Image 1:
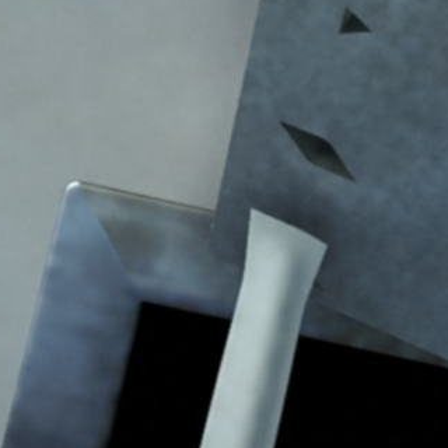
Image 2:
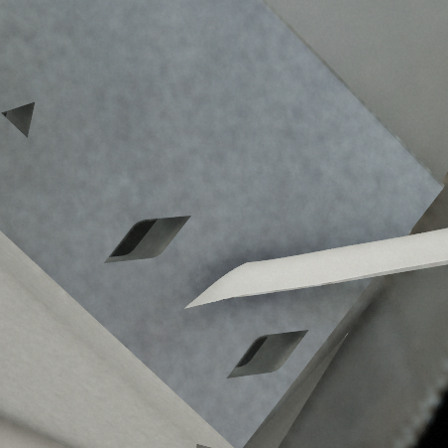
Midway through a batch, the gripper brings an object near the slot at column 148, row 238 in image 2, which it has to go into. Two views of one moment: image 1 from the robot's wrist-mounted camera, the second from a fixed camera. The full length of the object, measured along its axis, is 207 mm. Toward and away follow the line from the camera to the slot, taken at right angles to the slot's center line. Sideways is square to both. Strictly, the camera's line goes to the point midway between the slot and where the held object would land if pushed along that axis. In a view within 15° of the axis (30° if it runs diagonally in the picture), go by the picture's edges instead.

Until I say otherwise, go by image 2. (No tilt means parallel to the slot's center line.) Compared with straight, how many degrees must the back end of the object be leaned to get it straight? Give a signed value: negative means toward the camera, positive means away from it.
-10.7°
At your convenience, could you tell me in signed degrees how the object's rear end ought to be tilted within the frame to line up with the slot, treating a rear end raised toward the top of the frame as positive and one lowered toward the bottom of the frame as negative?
-8.8°
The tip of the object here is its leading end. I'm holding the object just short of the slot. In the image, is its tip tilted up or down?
Down
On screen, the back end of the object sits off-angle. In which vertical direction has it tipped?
Up
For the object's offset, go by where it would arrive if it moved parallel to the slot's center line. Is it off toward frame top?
No
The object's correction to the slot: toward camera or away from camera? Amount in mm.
Toward camera, 7.9 mm.
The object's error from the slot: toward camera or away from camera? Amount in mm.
Away from camera, 7.9 mm.
